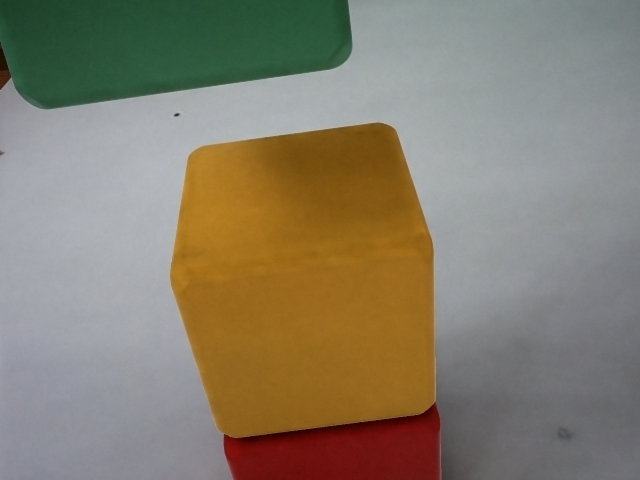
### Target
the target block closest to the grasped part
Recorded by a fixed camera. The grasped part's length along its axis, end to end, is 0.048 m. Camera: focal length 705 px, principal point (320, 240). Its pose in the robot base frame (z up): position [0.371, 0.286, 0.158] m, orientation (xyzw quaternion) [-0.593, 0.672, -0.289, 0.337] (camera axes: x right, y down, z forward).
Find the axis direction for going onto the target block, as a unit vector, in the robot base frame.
[0.00, 0.00, -1.00]
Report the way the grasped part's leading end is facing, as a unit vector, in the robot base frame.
[-0.21, -0.01, -0.98]
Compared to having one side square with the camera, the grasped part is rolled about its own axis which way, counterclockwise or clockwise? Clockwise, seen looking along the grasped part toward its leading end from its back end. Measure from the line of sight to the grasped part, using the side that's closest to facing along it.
clockwise
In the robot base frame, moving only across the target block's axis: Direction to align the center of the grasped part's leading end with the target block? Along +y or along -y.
-y
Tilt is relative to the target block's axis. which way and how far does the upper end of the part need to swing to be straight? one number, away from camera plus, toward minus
-12°
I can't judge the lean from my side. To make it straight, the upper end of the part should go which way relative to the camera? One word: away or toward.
toward
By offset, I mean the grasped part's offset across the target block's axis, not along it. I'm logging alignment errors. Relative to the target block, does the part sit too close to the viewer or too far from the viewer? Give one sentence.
It sits too close to the viewer.
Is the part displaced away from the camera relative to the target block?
No
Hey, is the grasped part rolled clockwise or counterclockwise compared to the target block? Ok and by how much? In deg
counterclockwise, 1°
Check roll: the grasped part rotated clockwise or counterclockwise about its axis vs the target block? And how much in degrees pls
counterclockwise, 1°
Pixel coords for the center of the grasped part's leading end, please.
(203, 61)
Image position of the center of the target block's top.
(294, 186)
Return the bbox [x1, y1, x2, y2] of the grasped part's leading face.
[20, 22, 355, 116]
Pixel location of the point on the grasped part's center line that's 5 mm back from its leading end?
(197, 31)
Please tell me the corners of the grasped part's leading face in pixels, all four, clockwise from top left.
(20, 116), (98, 55), (331, 22), (355, 69)
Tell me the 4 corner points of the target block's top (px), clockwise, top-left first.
(188, 143), (392, 116), (433, 241), (166, 276)
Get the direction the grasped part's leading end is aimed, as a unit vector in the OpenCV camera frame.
[0.13, 0.90, 0.42]
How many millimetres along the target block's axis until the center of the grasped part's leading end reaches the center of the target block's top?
30 mm
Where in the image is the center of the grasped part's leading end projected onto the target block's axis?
(271, 41)
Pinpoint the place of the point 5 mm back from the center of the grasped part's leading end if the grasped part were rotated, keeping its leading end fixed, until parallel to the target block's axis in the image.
(197, 32)
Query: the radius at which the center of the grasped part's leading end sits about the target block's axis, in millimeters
13 mm
